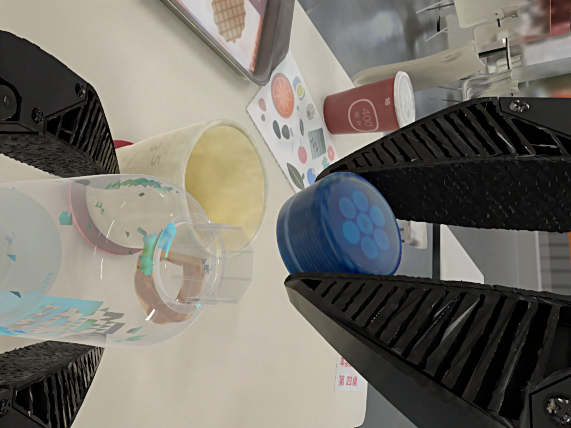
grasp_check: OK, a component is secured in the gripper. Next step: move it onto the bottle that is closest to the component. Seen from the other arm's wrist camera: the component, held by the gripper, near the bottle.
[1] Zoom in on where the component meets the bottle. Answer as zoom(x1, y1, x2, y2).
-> zoom(130, 90, 430, 390)
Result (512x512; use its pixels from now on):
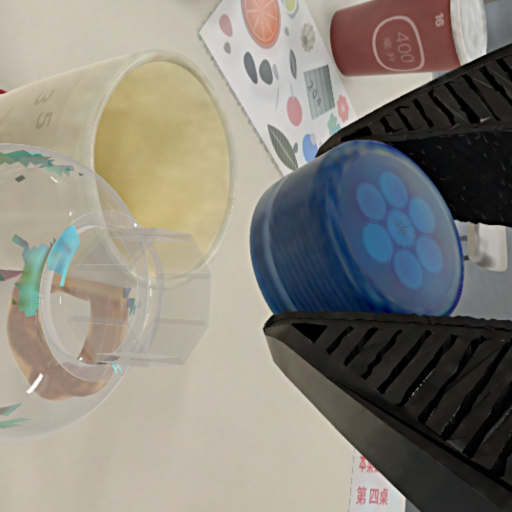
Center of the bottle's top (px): x=170, y=297
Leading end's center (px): x=325, y=264
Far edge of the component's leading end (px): x=387, y=258
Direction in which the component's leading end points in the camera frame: [-0.61, 0.37, 0.70]
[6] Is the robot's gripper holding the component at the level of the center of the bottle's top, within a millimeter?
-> No
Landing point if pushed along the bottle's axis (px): x=182, y=264
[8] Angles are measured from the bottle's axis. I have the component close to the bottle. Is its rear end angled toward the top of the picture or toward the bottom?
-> Top
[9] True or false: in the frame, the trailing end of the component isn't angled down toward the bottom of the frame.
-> True
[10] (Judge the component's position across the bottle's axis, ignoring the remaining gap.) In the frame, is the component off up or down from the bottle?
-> up
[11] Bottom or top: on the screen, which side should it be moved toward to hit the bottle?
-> bottom
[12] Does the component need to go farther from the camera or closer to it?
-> Closer to the camera, by 3 mm.
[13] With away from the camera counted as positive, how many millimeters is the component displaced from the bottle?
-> 3 mm
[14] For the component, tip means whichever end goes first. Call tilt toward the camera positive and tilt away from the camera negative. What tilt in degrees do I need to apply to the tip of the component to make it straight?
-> +19°
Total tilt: 26°
